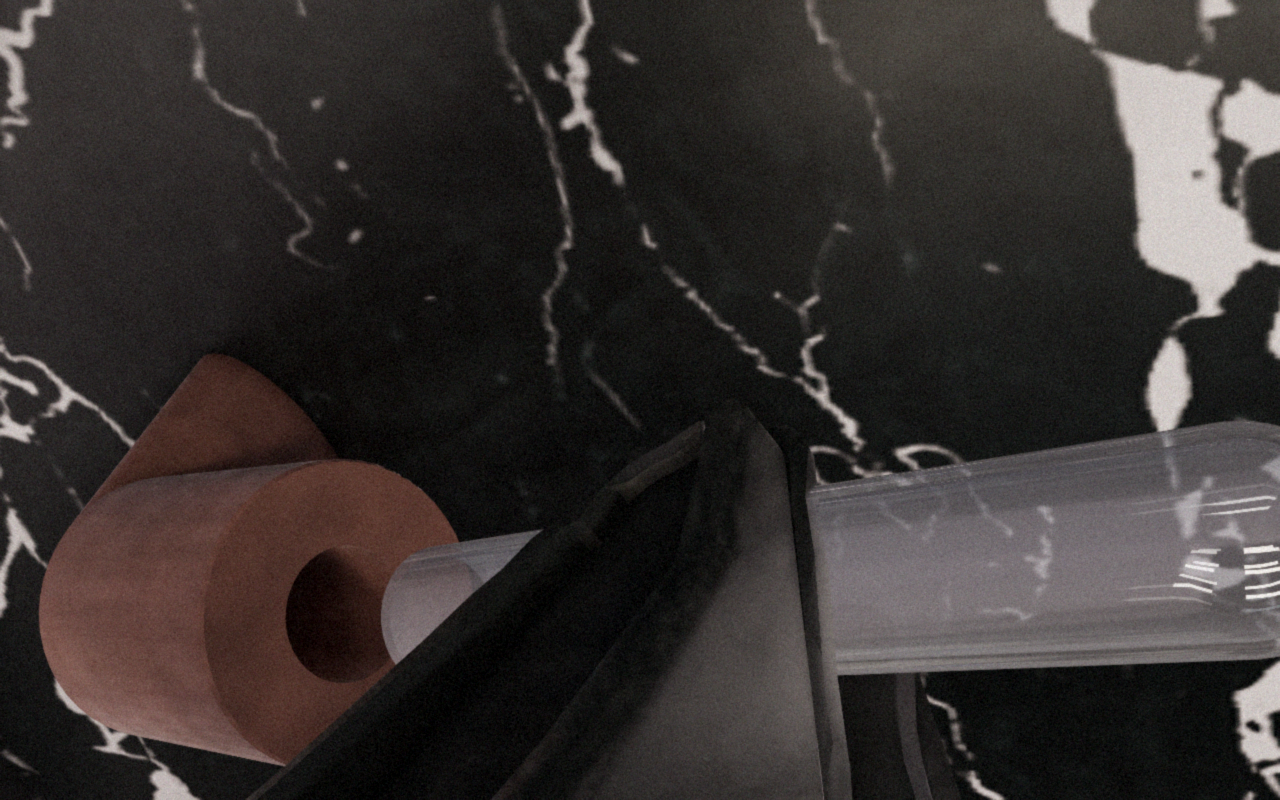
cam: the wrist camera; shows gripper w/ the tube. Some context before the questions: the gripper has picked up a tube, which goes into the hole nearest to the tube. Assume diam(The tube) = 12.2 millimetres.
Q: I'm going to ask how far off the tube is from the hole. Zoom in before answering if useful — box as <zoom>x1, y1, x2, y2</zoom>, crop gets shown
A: <zoom>170, 430, 540, 800</zoom>
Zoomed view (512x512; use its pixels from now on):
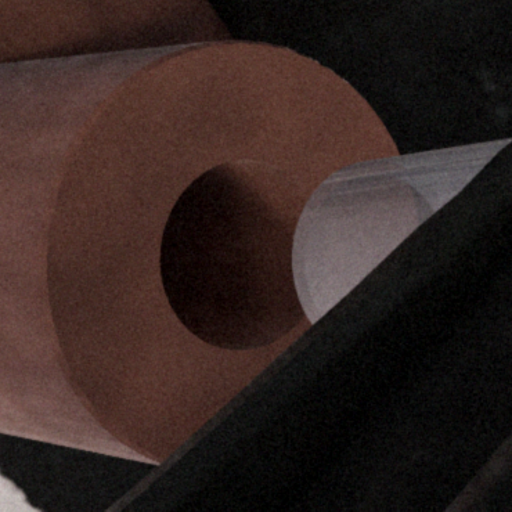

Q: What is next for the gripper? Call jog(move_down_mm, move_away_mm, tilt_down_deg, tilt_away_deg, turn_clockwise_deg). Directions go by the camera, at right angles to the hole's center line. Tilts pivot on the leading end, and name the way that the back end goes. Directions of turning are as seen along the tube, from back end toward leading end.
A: jog(0.1, 1.9, 5, 1, 0)
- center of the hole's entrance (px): [245, 254]
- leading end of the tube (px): [377, 259]
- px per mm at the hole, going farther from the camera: 12.7
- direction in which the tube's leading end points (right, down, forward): [-0.66, 0.16, 0.74]
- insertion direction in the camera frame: [-0.66, 0.08, 0.74]
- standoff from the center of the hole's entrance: 19.0 mm
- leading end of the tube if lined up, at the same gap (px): [403, 261]
